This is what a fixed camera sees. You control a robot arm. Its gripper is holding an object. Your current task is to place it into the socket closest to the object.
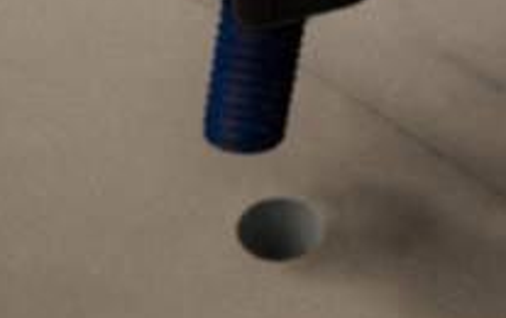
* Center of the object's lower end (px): [243, 133]
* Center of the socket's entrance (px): [280, 227]
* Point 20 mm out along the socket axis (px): [290, 92]
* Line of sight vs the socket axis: 42°
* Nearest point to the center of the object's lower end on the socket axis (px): [287, 127]
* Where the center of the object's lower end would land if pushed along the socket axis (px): [240, 234]

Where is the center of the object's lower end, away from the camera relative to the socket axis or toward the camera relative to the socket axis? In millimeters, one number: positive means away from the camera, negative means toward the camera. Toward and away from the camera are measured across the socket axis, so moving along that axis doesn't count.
-1

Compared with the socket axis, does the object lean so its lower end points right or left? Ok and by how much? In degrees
Left, 6°

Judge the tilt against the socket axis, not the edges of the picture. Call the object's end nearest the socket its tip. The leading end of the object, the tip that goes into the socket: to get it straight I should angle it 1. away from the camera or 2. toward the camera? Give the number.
1

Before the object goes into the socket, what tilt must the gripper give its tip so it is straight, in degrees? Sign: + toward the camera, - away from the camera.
-12°

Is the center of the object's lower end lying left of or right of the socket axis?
Left

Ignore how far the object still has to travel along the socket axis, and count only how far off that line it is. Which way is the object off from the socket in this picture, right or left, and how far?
Left, 4 mm
